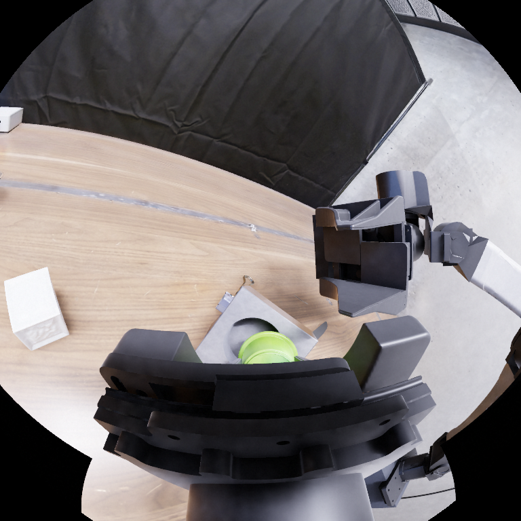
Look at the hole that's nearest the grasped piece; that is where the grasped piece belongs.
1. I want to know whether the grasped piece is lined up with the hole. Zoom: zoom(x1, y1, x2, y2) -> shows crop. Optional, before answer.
zoom(210, 280, 360, 430)
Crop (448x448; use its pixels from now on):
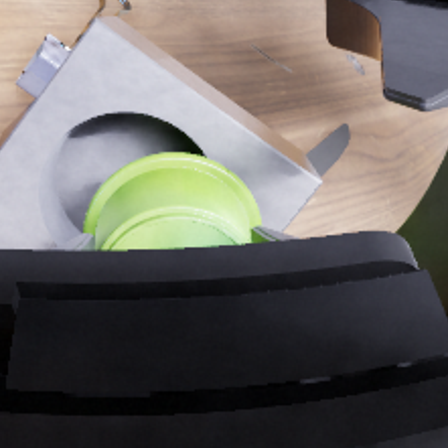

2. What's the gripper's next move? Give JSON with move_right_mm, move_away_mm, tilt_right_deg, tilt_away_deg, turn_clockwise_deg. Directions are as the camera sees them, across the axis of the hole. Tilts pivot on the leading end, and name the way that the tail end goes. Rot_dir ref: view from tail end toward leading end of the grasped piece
{"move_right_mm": -15.5, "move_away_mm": -5.8, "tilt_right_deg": -5, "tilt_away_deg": 1, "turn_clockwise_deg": 0}

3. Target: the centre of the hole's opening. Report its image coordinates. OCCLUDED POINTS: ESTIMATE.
(127, 200)

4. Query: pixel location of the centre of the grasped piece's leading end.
(172, 235)

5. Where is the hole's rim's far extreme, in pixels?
(104, 277)

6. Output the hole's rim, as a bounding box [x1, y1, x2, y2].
[39, 112, 218, 281]

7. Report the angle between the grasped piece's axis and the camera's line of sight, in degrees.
21°

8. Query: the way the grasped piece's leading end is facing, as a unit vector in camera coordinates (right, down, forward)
[0.00, 0.10, 1.00]

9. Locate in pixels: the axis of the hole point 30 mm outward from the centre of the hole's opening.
(111, 234)

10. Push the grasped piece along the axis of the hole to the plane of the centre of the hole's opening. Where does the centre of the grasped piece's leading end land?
(173, 232)
